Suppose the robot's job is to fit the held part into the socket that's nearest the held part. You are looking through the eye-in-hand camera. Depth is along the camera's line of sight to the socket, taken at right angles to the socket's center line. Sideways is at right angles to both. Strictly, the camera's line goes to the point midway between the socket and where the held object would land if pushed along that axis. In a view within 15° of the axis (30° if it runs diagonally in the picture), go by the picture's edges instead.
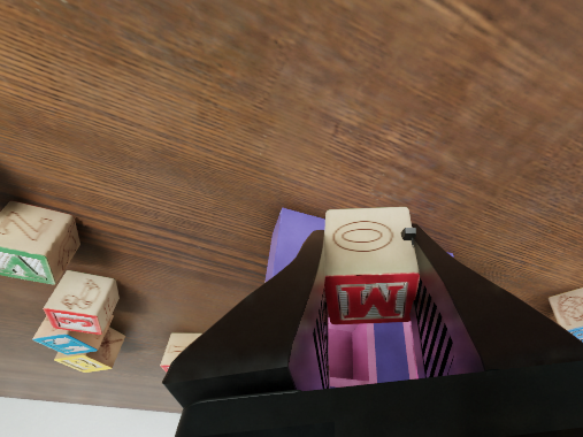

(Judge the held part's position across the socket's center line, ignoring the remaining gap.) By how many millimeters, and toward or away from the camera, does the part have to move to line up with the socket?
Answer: 4.9 mm toward the camera.
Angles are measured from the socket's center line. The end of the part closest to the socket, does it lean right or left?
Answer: It leans right.
